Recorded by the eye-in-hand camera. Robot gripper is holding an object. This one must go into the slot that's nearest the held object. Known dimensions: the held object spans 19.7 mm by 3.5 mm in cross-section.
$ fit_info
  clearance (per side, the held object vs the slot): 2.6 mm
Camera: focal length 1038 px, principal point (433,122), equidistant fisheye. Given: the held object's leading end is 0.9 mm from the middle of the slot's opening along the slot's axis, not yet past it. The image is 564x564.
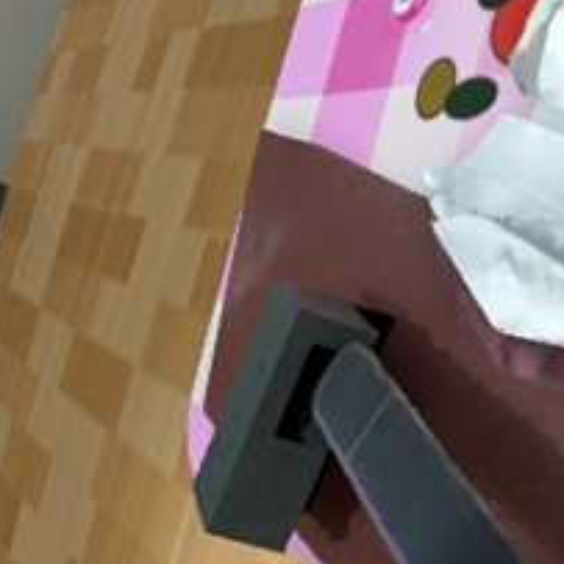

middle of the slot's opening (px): (309,395)
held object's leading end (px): (334,368)
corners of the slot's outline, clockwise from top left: (313,342), (346,353), (306,446), (273,436)
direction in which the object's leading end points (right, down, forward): [-0.34, -0.20, 0.92]
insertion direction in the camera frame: [-0.33, -0.12, 0.94]
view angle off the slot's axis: 25 degrees
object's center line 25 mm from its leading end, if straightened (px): (362,407)
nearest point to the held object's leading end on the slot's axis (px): (310,396)
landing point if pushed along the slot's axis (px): (333,366)

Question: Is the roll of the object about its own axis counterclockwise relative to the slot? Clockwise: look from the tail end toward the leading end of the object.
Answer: no

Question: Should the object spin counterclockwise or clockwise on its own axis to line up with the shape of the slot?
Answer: counterclockwise

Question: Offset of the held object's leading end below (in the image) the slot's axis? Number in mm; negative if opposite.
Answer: -7

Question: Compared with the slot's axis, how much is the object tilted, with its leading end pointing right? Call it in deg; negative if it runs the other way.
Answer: -1

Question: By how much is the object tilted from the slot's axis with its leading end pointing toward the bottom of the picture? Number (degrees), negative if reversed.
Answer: -5

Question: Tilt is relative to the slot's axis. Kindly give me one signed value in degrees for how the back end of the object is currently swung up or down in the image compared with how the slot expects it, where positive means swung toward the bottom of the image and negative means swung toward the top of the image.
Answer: +5°
